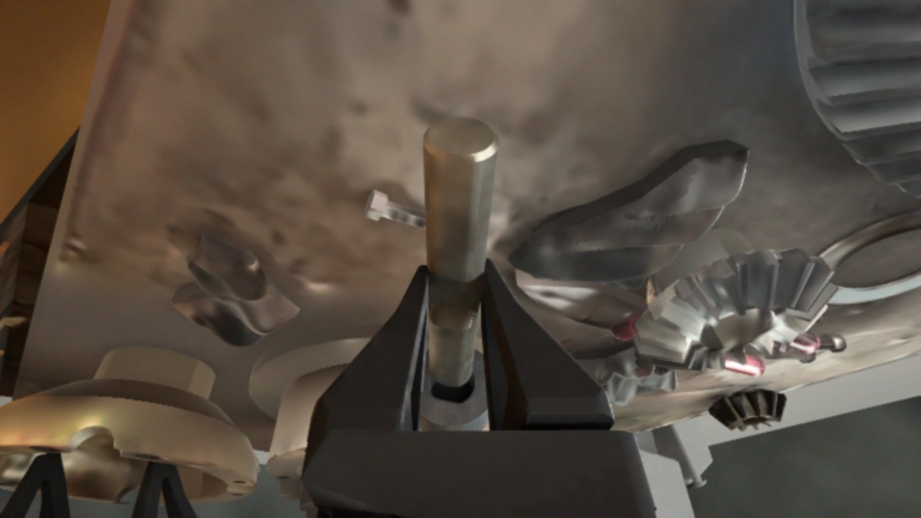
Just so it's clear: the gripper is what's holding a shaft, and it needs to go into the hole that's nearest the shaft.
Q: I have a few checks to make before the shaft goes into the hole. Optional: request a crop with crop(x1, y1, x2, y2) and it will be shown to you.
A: crop(370, 260, 560, 450)
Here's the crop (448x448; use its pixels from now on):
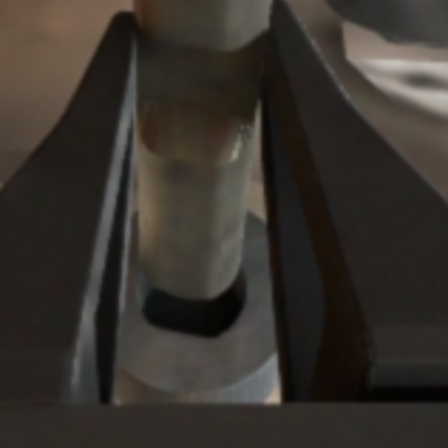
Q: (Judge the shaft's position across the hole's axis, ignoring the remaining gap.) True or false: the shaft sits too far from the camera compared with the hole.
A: True
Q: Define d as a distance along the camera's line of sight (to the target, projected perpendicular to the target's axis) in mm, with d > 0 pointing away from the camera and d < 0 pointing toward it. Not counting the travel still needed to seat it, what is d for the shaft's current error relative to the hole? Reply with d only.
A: 1.8
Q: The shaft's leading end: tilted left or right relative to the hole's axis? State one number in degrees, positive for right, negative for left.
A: -1
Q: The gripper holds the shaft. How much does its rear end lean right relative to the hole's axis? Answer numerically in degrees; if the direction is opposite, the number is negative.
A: 1
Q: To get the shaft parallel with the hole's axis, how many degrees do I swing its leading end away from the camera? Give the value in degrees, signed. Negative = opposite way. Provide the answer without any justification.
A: 3
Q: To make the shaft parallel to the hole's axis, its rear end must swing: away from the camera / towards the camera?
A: towards
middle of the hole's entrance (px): (192,288)
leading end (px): (190,259)
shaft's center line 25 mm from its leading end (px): (192,195)
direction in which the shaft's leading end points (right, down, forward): [-0.04, 0.65, 0.76]
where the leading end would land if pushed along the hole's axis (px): (190,279)
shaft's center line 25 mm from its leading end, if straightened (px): (189,201)
